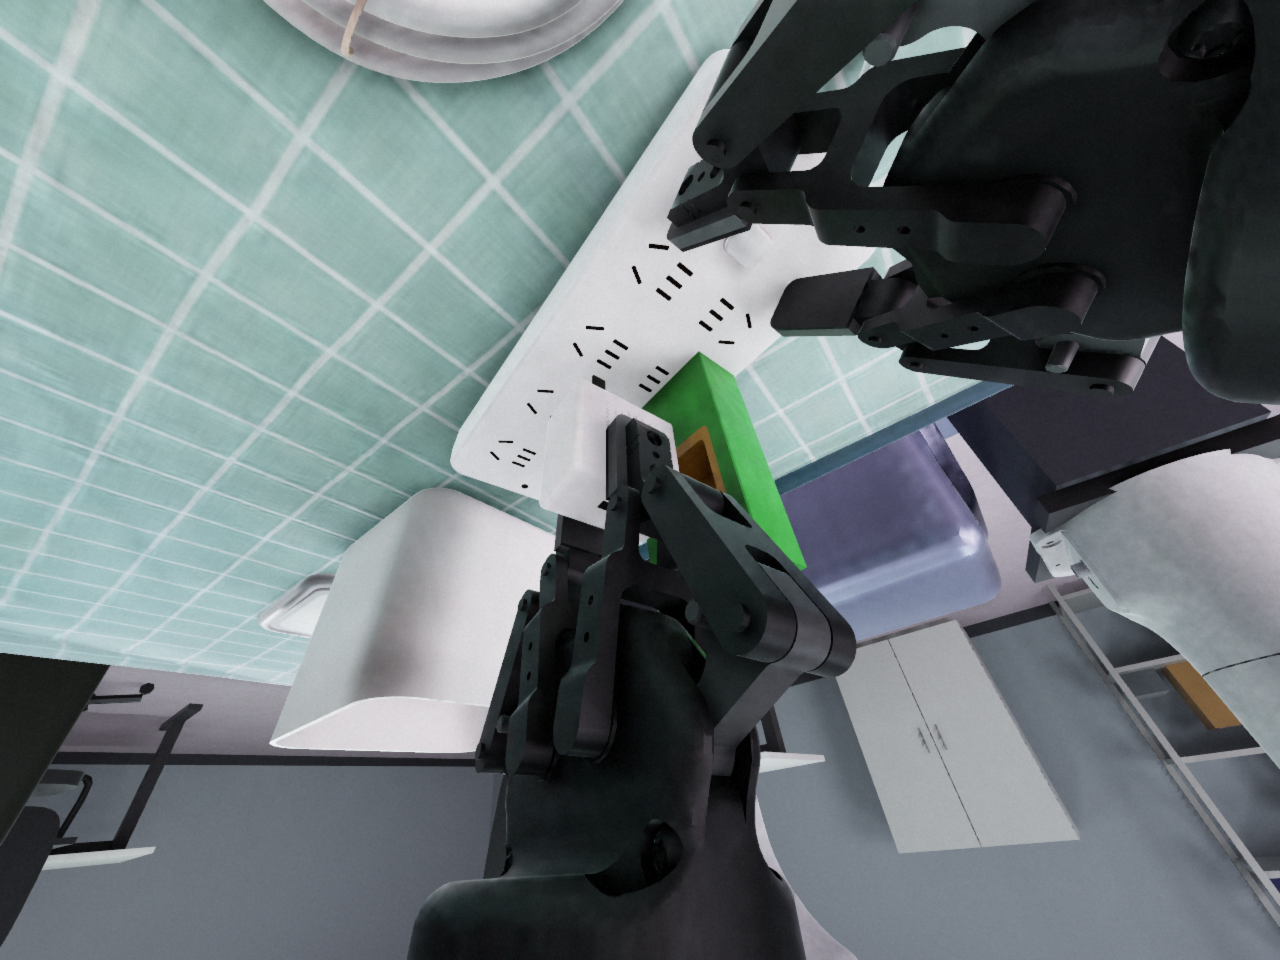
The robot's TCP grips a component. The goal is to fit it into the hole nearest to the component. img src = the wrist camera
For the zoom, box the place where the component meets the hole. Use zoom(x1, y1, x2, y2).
zoom(530, 350, 790, 610)
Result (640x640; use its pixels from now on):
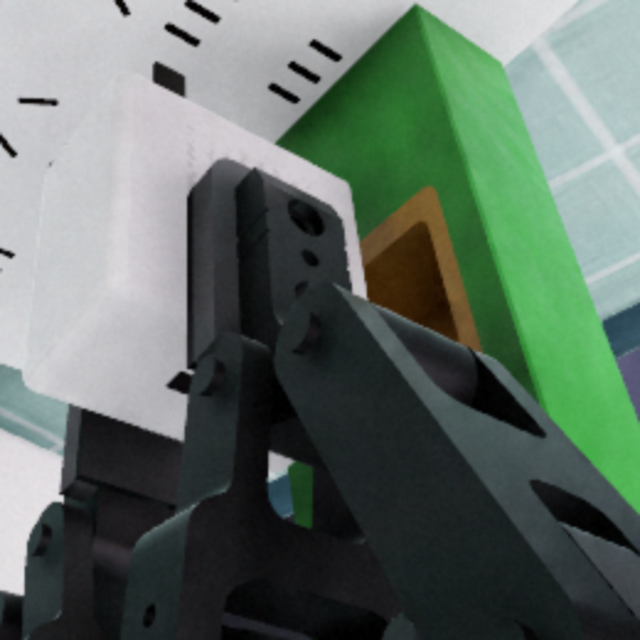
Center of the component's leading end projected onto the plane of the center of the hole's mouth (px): (337, 333)
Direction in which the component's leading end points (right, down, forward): [0.81, 0.34, 0.47]
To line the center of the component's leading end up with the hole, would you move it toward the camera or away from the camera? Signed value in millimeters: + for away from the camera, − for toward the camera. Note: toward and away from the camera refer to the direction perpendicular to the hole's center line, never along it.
-17.8
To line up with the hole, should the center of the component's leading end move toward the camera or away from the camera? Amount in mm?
Toward, 17.8 mm
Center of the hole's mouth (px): (390, 377)
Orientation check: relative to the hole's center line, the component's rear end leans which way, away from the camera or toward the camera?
Away
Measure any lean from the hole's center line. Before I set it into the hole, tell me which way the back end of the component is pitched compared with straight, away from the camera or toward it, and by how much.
Away from the camera by 5°
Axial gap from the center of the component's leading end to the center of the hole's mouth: 4.4 mm
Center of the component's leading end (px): (319, 324)
